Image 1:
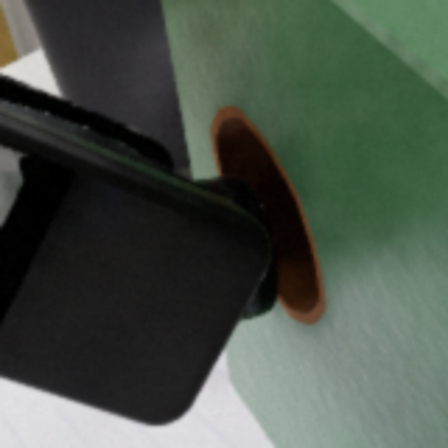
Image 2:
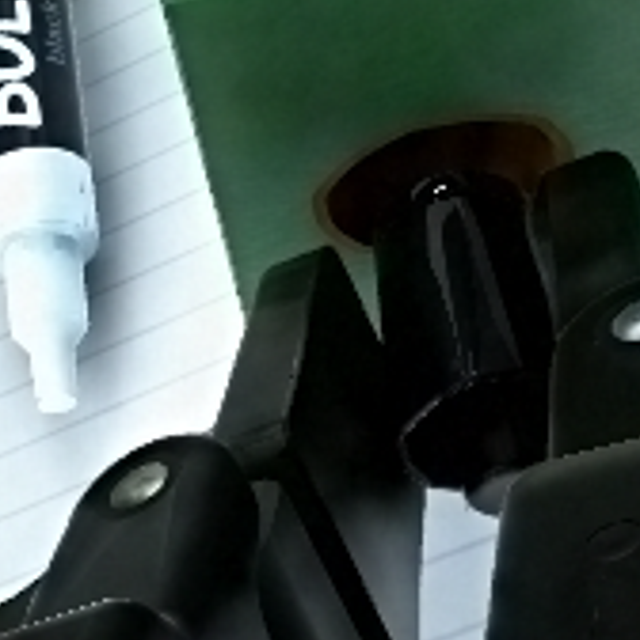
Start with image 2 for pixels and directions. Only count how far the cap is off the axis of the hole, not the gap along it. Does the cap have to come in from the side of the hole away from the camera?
Yes

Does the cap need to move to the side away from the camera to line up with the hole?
No

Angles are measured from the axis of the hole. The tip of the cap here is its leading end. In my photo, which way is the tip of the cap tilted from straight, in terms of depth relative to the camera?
Away from the camera

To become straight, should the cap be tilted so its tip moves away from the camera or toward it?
It should be tilted so its tip moves toward the camera.
